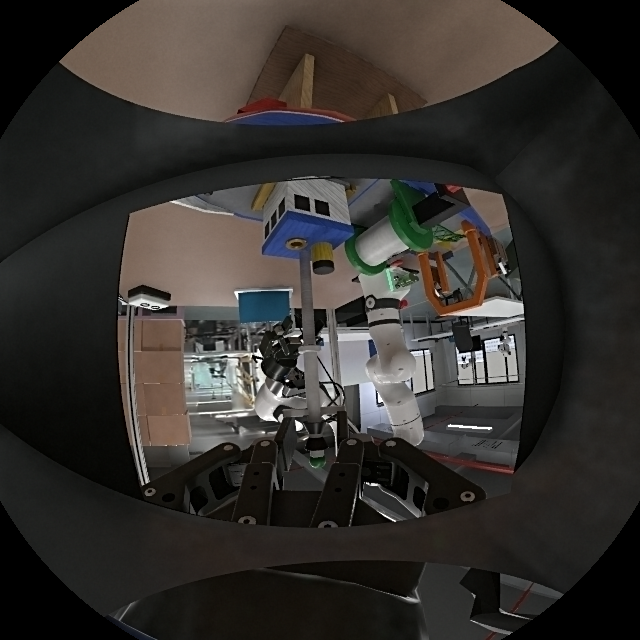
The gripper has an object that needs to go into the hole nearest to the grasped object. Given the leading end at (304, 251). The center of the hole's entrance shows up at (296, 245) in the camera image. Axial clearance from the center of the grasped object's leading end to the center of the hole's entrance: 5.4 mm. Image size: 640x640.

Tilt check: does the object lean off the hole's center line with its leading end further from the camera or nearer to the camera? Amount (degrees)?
5° further
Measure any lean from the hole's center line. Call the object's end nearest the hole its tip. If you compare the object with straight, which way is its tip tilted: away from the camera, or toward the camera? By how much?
Away from the camera, 5 degrees
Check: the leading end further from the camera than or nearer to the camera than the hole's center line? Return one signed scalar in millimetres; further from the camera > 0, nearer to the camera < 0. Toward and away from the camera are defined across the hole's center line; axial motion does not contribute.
0.3
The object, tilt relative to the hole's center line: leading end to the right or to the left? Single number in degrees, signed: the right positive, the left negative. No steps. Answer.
1
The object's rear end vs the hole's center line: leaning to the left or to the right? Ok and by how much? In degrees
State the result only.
1° left
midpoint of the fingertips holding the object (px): (316, 425)
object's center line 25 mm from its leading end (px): (305, 281)
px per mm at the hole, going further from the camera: 0.6
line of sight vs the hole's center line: 62°
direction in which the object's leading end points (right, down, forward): [-0.07, -0.96, 0.27]
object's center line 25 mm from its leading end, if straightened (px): (306, 282)
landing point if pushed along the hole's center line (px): (303, 244)
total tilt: 5°
